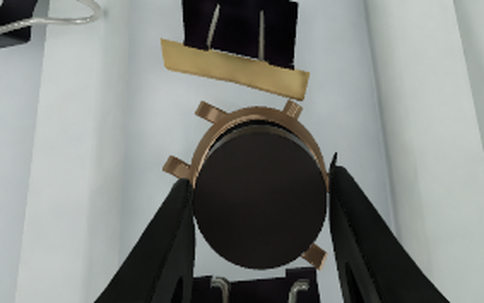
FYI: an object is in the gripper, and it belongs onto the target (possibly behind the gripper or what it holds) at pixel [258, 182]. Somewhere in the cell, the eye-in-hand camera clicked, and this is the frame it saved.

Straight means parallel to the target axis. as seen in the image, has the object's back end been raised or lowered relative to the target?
it's been lowered.

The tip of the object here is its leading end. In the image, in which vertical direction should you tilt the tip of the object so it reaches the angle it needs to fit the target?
Down
